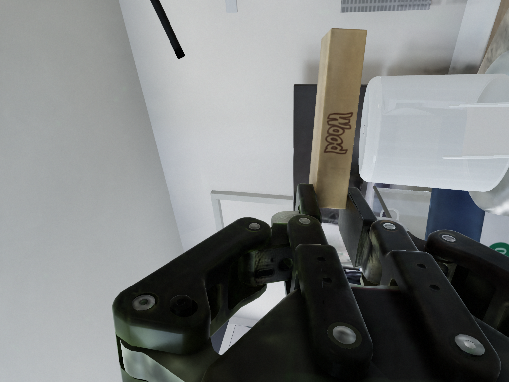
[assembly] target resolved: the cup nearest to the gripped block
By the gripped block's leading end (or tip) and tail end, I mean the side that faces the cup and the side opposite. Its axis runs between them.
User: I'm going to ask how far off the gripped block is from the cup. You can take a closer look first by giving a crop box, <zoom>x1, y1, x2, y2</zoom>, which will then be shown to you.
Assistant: <zoom>180, 0, 480, 300</zoom>
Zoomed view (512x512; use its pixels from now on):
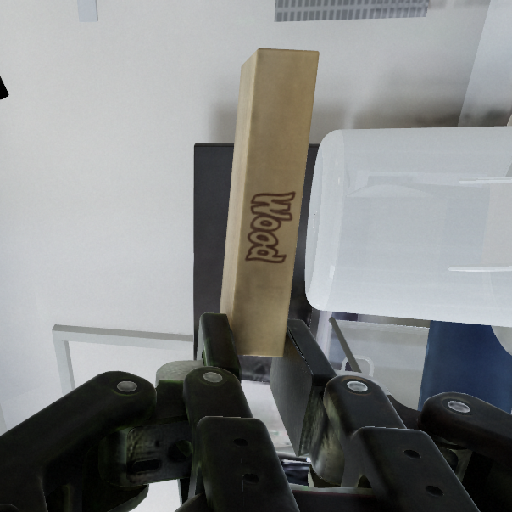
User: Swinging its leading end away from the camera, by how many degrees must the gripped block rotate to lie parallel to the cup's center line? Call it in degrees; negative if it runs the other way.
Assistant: -11
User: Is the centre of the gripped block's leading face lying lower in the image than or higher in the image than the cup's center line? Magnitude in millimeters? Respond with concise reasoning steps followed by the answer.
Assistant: Leading end at (289, 210), cup at (313, 221)
Gap along the axis ≈ 5.8 mm
Pushed straight on, it lands at (311, 211)
Its miss has a component of 9.8 px up in the image
Scale that way ≈ 3.95 px/mm
Offset = 9.8 / 3.95 = 2.5 mm
=> Higher, 2.5 mm
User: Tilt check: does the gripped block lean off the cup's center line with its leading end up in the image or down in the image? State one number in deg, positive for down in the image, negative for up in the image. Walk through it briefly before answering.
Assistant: Leading end at (289, 210)
10 mm back along its center line: (251, 209)
If it were straight, that would be at (250, 209)
The difference has a component of 0.4 px up in the image
At about 3.82 px/mm, that's 0.4 / 3.82 = 0.1 mm
Its tail end leans asin(0.1 / 10) = 1° that way, so its leading end points down in the image
=> 1
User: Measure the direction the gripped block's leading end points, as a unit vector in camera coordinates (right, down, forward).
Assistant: [1.00, 0.05, -0.02]
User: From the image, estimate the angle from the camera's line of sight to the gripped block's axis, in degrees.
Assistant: 76 deg
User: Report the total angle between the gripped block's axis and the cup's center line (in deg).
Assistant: 11 deg
